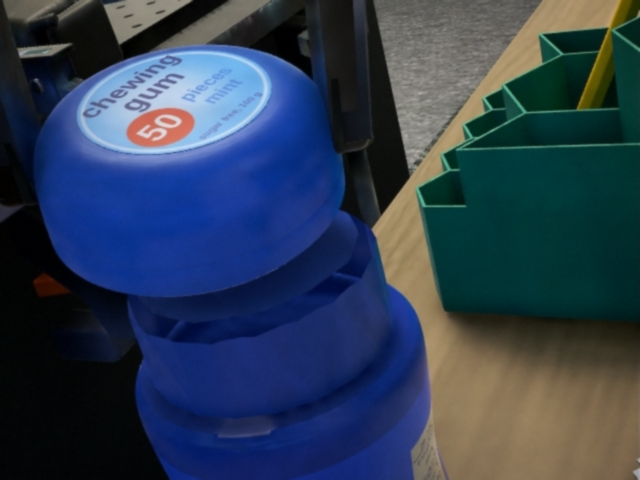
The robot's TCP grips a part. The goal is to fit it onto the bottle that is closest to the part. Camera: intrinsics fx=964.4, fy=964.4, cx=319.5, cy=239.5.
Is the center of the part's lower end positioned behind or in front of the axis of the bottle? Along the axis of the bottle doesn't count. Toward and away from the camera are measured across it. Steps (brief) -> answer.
Bottom at (198, 200), bottle at (246, 255)
Gap along the axis ≈ 12.1 mm
Pushed straight on, it lands at (216, 256)
Its miss has a component of 8.1 px away from the viewer
Scale that way ≈ 2.36 px/mm
Offset = 8.1 / 2.36 = 3.4 mm
Final answer: behind
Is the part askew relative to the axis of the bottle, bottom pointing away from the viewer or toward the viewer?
away
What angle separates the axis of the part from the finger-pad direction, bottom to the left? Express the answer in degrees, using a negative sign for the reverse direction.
-1
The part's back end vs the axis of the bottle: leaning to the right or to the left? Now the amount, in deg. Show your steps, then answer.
Bottom at (198, 200)
20 mm back along its center line: (174, 105)
If it were straight, that would be at (165, 98)
The difference has a component of 7.3 px to the right
At about 5.86 px/mm, that's 7.3 / 5.86 = 1.2 mm
Its back end leans asin(1.2 / 20) = 3° that way, so its bottom points to the left
Final answer: right, 3°
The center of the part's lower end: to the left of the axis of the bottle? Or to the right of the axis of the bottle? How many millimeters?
left, 5.3 mm
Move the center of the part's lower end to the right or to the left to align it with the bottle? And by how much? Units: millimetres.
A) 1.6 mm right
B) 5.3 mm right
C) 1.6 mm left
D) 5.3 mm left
B
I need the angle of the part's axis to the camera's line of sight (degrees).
56°
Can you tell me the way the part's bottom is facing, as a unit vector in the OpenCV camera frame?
[0.12, 0.78, 0.62]
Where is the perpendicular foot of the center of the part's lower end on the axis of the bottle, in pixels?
(228, 198)
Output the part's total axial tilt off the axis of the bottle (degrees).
12°
